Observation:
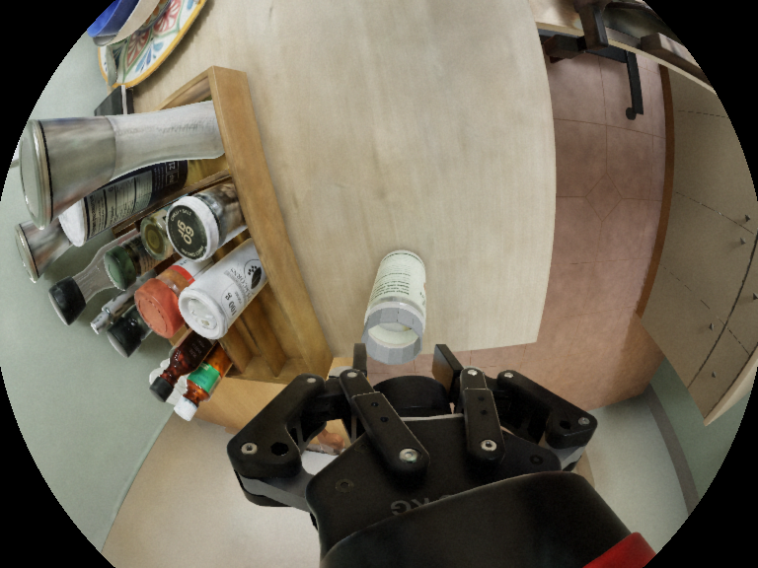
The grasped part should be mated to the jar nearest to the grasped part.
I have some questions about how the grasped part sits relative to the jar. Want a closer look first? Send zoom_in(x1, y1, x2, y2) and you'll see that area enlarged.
zoom_in(320, 270, 510, 460)
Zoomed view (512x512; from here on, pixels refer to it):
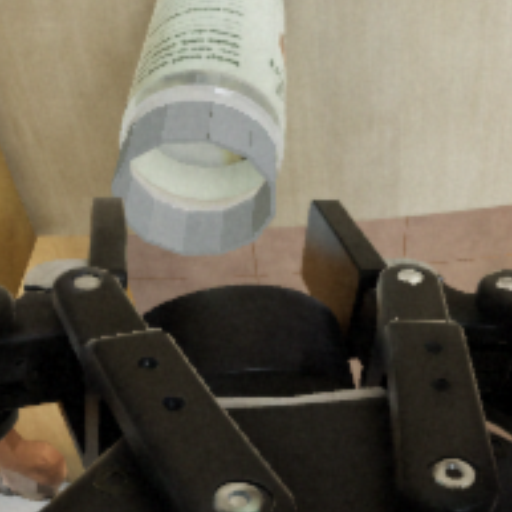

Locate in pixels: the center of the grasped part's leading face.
(227, 355)

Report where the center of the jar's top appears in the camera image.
(194, 201)

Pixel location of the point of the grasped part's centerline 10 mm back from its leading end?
(233, 395)

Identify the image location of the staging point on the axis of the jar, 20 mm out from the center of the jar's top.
(186, 259)

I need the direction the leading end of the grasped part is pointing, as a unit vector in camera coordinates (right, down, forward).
[-0.05, -0.51, 0.86]

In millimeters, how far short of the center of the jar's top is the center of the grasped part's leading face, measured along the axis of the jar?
46.2 mm

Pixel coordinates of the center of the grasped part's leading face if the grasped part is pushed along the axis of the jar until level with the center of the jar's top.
(238, 204)

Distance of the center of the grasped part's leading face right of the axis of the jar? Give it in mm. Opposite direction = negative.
11.4

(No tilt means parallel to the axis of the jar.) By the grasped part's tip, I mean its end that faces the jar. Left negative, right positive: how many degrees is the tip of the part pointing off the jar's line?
-10°

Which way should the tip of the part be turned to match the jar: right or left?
Right
